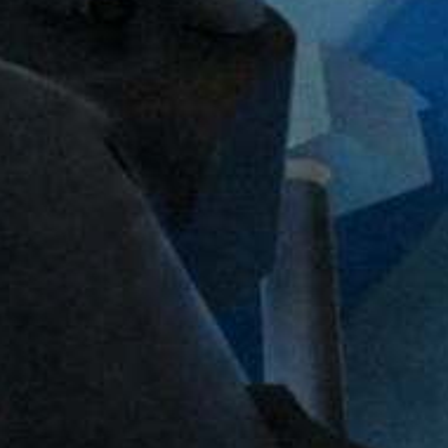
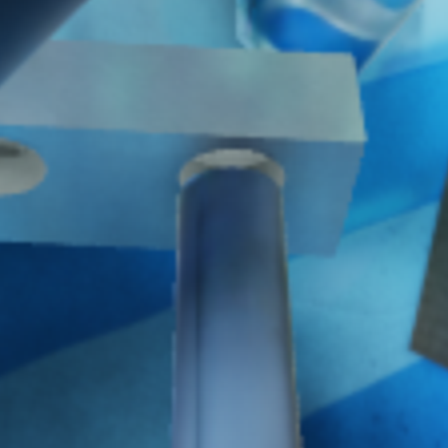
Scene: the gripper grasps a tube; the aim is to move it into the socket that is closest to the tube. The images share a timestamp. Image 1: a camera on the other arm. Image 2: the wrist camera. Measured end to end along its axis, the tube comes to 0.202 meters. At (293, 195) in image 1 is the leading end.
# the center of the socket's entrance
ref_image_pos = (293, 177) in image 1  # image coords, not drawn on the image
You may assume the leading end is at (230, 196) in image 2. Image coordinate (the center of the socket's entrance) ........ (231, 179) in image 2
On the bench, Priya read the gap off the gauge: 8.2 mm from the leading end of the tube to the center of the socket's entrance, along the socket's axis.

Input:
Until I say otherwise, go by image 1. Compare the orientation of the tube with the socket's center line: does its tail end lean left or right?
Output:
left
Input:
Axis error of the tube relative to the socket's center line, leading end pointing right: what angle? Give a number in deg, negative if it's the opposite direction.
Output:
4
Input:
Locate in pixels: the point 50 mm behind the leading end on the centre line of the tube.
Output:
(300, 313)
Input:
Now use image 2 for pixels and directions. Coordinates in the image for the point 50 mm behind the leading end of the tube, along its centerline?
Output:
(232, 310)
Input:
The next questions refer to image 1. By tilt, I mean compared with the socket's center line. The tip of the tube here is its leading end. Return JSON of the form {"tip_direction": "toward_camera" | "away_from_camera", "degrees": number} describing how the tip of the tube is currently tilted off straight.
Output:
{"tip_direction": "away_from_camera", "degrees": 3}
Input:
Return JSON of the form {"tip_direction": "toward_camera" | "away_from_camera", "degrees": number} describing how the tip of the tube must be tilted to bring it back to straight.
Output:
{"tip_direction": "toward_camera", "degrees": 3}
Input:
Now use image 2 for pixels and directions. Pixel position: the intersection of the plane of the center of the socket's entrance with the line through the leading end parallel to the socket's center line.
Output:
(229, 178)
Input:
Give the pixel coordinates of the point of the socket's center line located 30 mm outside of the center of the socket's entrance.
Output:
(233, 247)
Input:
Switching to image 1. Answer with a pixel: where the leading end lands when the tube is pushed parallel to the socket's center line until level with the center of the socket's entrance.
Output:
(291, 177)
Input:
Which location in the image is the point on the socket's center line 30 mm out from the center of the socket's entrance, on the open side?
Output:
(302, 246)
